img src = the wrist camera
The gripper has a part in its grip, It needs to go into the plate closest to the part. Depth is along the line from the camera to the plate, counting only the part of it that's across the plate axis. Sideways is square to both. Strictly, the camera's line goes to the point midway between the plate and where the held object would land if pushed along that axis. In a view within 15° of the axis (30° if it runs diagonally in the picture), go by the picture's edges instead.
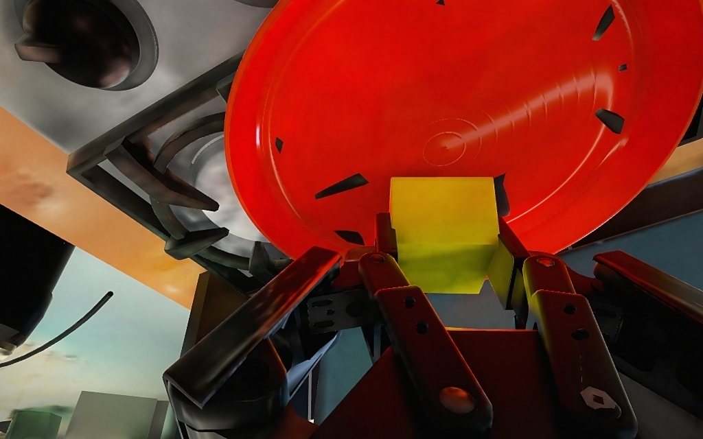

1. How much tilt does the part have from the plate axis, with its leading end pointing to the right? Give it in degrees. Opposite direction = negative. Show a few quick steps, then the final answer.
Leading end at [435, 208]
20 mm back along its center line: [440, 246]
If it were straight, that would be at [445, 244]
The difference has a component of 5.6 px to the left
At about 2.53 px/mm, that's 5.6 / 2.53 = 2.2 mm
Its rear end leans asin(2.2 / 20) = 6° that way, so its leading end points to the right
=> 6

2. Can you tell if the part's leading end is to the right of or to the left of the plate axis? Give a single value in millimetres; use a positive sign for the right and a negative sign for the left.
-11.0

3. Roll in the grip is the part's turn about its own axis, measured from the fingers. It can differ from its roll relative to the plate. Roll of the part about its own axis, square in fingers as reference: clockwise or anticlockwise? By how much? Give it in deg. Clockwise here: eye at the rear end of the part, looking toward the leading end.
0 deg

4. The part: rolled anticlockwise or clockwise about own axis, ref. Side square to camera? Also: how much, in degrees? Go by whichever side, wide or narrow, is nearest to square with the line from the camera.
clockwise, 11 deg

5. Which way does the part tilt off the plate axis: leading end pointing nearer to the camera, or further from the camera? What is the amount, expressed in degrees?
nearer, 1 deg

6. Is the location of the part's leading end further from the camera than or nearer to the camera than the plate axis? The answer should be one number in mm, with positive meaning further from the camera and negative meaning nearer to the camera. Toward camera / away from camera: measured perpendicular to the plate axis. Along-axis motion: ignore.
11.9

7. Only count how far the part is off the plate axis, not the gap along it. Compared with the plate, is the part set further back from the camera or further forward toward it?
Further back
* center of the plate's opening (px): [452, 172]
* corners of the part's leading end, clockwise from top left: [390, 176], [493, 176], [473, 235], [387, 234]
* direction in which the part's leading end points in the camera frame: [0.04, -0.78, 0.62]
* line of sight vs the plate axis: 44 deg
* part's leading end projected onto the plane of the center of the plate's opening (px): [432, 198]
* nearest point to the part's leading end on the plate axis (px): [455, 182]
